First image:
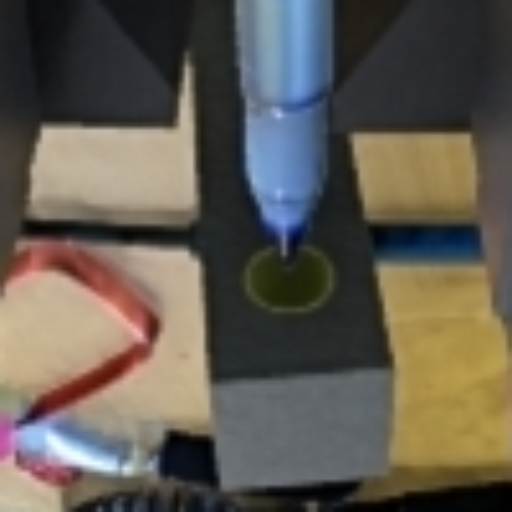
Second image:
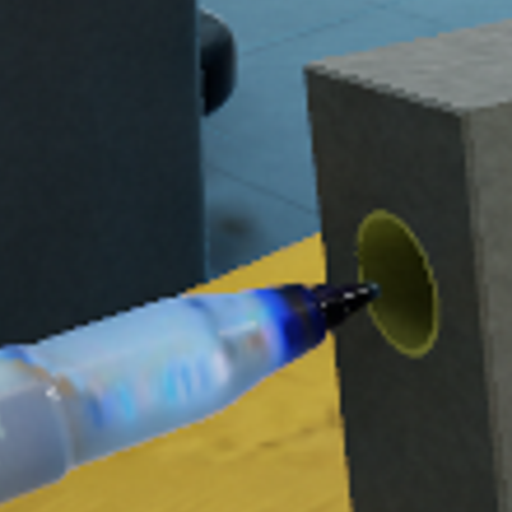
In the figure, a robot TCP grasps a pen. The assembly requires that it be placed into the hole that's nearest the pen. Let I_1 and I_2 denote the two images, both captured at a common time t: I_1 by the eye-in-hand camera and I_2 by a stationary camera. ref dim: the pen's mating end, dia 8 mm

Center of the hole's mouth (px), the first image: (289, 277)
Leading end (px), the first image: (288, 269)
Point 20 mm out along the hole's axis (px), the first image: (286, 165)
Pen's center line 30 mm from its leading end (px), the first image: (286, 72)
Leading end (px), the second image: (378, 288)
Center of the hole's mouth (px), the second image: (396, 283)
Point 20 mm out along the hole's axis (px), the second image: (158, 345)
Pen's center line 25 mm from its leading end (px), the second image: (78, 397)
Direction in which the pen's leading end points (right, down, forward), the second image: [0.93, -0.26, 0.27]
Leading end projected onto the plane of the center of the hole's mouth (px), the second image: (396, 283)
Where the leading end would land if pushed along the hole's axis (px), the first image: (288, 277)
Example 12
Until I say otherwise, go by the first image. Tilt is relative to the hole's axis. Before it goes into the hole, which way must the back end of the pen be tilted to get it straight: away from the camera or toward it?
The back end must be tilted 6° toward the camera.
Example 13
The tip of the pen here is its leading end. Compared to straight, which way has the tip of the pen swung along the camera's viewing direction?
Toward the camera
